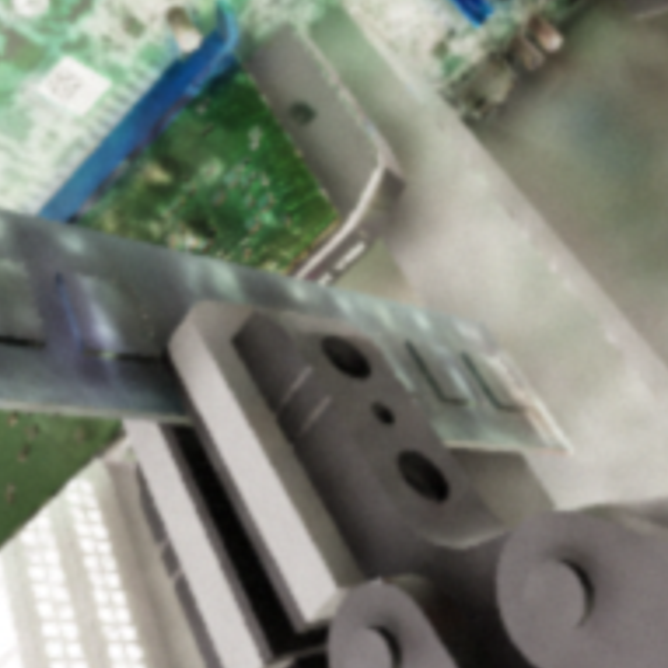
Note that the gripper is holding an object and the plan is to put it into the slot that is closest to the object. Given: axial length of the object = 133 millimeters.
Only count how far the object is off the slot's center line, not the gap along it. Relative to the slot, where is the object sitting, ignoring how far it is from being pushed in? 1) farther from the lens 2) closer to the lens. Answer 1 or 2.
2

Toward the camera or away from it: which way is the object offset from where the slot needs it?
Toward

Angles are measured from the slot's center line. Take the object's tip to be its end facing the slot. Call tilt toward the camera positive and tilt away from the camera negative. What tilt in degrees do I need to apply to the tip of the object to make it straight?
-4°

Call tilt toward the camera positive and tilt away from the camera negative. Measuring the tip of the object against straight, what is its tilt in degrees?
+4°

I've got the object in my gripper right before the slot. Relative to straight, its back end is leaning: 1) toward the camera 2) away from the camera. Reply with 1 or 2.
2

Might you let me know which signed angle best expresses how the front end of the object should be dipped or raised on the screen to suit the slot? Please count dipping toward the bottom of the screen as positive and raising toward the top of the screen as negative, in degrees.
+10°

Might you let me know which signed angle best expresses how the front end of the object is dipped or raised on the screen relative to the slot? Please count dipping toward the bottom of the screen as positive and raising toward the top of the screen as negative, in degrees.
-10°
